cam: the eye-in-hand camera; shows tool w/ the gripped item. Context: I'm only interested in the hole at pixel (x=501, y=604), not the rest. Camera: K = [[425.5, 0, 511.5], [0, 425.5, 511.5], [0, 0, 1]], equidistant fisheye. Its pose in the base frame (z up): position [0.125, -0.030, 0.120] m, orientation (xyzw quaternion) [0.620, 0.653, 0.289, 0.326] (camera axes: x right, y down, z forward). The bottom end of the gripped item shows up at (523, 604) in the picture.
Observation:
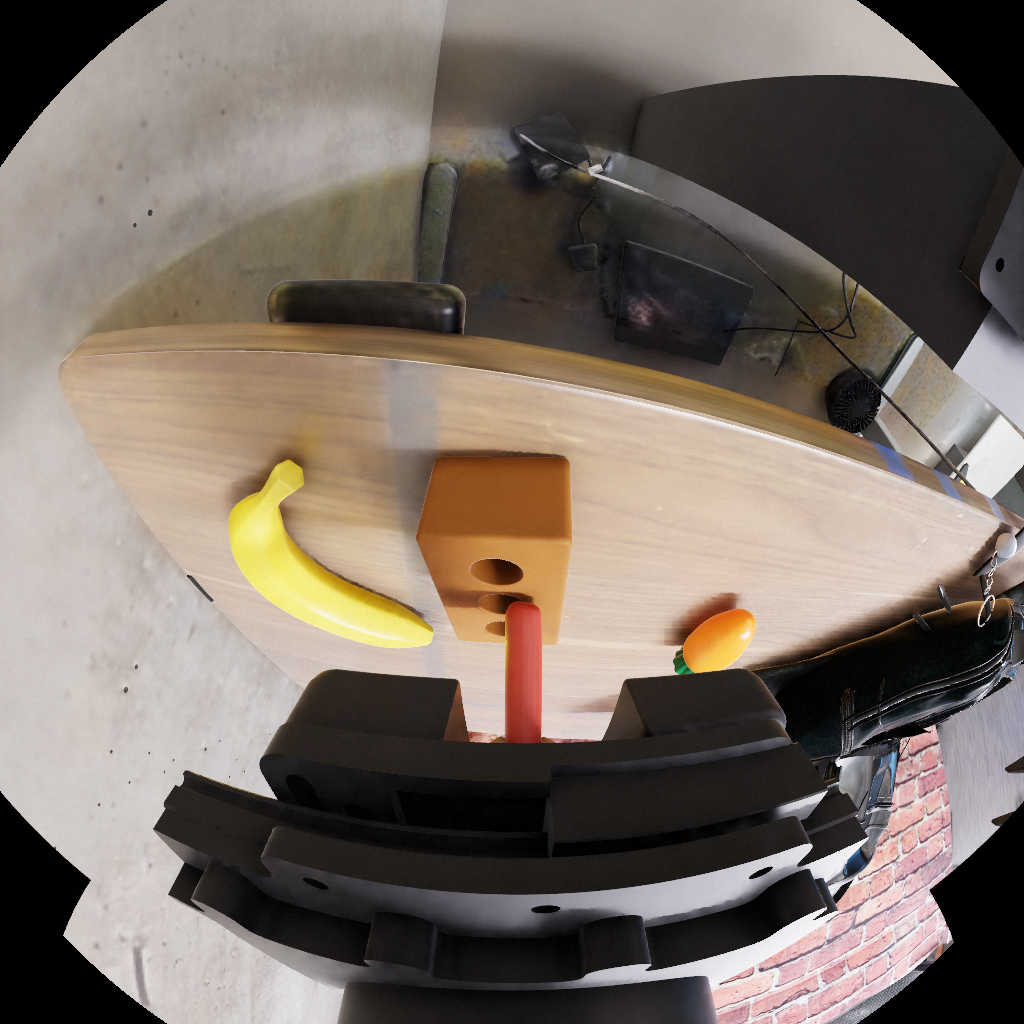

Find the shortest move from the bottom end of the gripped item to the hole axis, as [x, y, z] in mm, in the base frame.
[5.4, -9.4, 0.0]
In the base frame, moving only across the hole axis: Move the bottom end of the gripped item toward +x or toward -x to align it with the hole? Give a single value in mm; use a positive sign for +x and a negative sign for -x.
5
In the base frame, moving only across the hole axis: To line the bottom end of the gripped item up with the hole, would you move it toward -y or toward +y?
-y
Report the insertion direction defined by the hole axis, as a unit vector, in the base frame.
[0.00, 0.00, -1.00]
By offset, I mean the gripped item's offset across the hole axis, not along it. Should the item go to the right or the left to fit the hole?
It should go to the left.
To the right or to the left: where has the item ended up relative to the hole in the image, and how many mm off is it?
To the right, 9 mm
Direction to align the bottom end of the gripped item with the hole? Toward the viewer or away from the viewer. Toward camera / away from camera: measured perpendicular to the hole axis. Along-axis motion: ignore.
Away
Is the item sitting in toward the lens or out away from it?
in
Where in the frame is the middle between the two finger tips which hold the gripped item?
(519, 745)
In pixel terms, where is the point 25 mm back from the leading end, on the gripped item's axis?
(518, 661)
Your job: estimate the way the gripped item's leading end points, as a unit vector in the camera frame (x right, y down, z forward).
[0.09, -0.79, 0.60]
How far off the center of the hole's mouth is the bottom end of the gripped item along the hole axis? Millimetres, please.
2 mm
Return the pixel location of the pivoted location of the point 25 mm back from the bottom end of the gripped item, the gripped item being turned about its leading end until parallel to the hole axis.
(519, 661)
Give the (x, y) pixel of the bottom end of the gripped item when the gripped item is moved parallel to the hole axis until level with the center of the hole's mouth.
(523, 600)
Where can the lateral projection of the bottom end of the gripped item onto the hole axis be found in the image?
(501, 608)
